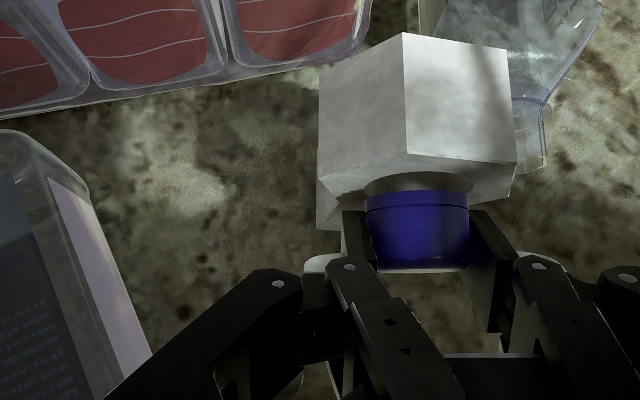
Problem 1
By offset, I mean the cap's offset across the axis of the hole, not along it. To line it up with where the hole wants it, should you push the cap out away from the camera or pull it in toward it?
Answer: Pull in
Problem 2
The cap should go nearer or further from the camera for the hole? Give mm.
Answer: Nearer, 2 mm.
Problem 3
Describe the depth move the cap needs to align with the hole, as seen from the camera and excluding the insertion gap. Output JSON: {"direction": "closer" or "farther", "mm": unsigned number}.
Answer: {"direction": "closer", "mm": 2}
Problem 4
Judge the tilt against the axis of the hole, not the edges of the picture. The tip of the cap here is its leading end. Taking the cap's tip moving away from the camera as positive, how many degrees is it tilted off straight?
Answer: -5°
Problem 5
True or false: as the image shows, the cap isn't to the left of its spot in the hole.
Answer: False
